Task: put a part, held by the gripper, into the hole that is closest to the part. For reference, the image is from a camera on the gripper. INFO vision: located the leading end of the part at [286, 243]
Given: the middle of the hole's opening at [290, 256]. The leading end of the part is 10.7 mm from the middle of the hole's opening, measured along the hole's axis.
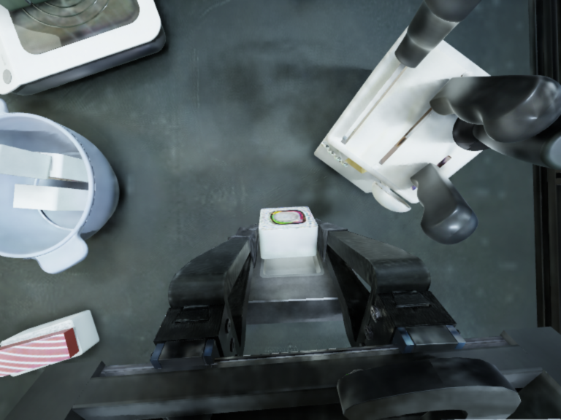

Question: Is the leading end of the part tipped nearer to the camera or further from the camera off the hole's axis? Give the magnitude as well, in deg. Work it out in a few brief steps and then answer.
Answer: If it were straight, the part would be seen about 56° from end-on
It's seen about 58° from end-on
Its back end leans 58 - 56 = 2° further from the camera, so its leading end points nearer to the camera
Answer: 2° nearer
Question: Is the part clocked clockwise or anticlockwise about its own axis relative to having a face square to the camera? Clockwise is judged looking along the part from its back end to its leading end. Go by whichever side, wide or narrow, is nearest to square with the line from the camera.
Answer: anticlockwise
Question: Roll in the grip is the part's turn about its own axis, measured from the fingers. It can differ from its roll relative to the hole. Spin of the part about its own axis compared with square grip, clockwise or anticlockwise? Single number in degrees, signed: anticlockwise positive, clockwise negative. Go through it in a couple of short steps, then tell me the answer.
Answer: Across its leading end, its midline runs from [261, 244] to [311, 241]
Square in the fingers, that would run from [261, 244] to [312, 241]
So it's rolled about 1° anticlockwise
Answer: 1
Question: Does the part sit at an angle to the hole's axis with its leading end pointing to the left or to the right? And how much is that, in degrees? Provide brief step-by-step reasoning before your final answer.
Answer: Leading end at [286, 243]
20 mm back along its center line: [286, 218]
If it were straight, that would be at [286, 219]
The difference has a component of 0.1 px to the right
At about 1.42 px/mm, that's 0.1 / 1.42 = 0.1 mm
Its back end leans asin(0.1 / 20) = 0° that way
Answer: 0°
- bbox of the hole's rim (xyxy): [262, 240, 322, 275]
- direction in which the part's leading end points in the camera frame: [0.02, 0.92, 0.39]
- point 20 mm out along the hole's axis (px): [290, 233]
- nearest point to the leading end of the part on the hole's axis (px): [290, 244]
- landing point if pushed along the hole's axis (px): [286, 254]
